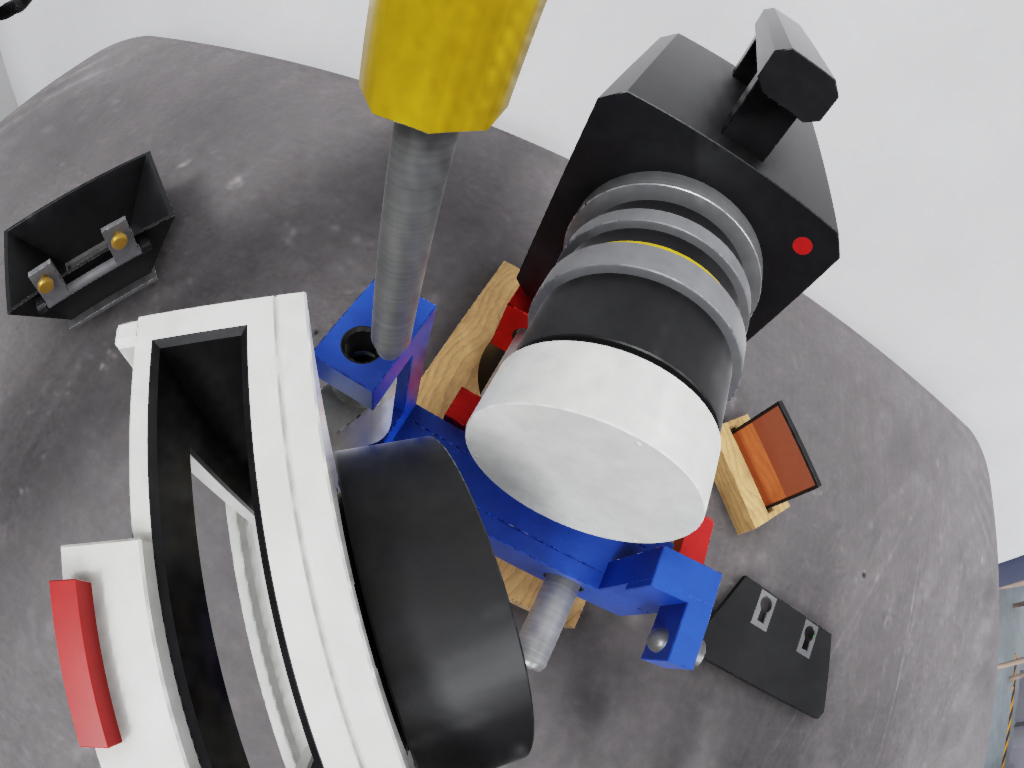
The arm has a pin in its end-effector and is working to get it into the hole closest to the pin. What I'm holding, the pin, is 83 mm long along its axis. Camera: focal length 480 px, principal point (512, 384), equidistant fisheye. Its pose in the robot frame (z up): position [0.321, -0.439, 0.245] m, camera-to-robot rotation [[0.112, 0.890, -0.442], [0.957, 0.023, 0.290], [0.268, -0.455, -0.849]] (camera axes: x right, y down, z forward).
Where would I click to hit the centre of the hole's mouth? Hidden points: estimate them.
(362, 344)
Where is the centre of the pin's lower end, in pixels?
(389, 351)
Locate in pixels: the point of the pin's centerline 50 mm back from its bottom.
(431, 103)
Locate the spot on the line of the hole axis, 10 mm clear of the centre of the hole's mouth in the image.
(362, 317)
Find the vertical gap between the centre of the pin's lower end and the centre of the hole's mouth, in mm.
12 mm
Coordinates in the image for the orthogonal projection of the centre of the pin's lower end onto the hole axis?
(362, 312)
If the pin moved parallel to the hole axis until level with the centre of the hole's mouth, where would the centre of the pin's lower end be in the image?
(386, 381)
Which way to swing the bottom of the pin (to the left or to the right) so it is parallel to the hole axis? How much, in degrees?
right, 1°
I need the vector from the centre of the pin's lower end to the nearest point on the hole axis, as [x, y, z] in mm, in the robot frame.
[-8.4, -5.2, 0.0]
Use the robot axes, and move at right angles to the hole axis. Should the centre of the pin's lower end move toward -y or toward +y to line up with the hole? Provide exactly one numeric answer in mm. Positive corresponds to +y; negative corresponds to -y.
-5
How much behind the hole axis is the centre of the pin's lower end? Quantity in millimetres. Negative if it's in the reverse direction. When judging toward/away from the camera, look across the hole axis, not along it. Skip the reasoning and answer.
-8
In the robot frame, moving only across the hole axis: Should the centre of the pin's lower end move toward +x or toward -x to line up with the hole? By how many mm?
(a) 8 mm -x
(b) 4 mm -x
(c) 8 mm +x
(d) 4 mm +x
a
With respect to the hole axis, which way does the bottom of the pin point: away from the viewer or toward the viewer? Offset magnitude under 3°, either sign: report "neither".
neither
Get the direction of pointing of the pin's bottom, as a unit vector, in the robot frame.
[-0.01, -0.01, -1.00]
